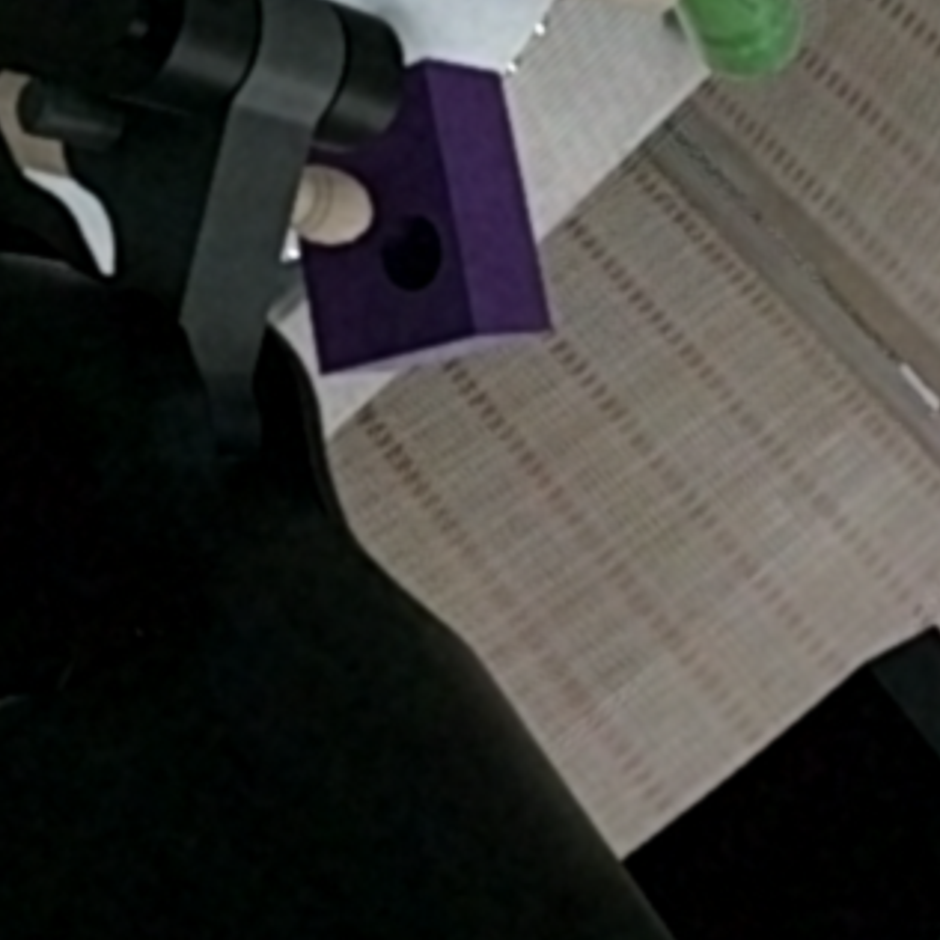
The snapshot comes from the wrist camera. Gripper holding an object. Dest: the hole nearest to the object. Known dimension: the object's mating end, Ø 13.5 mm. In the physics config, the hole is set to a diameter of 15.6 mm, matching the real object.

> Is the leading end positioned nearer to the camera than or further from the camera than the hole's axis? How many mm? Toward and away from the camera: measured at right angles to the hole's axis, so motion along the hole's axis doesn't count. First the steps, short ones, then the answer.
Leading end at (362, 216), hole at (411, 252)
Gap along the axis ≈ 19.2 mm
Pushed straight in, it lands at (426, 219)
Its miss has a component of 14.6 px nearer to the camera
Scale that way ≈ 3.86 px/mm
Offset = 14.6 / 3.86 = 3.8 mm
=> Nearer, 3.8 mm
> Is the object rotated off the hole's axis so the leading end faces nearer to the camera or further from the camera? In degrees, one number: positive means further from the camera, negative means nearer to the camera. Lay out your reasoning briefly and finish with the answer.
Leading end at (362, 216)
10 mm back along its center line: (323, 204)
If it were straight, that would be at (325, 215)
The difference has a component of 3.6 px further from the camera
At about 3.96 px/mm, that's 3.6 / 3.96 = 0.9 mm
Its tail end leans asin(0.9 / 10) = 5° that way, so its leading end points nearer to the camera
=> -5
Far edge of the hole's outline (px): (381, 250)
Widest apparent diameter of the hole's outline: 78 px
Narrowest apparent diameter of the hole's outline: 59 px
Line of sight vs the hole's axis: 40°
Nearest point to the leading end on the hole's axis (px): (346, 251)
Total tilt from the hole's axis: 12°
